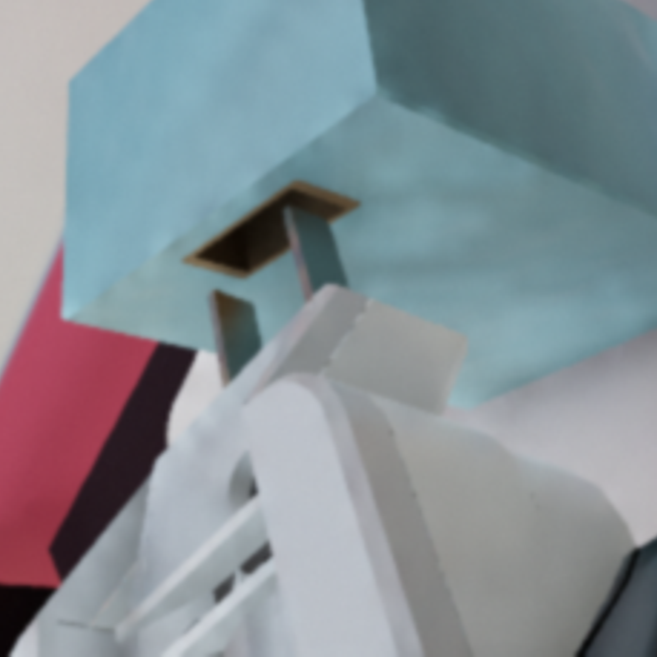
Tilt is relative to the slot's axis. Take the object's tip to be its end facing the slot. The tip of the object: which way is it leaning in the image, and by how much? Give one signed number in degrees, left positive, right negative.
6°
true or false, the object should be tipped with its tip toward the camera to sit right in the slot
true
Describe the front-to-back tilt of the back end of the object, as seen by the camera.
Leaning toward the camera
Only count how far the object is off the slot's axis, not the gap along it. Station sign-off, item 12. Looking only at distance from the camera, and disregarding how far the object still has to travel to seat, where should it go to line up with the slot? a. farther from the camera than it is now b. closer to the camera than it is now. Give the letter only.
a
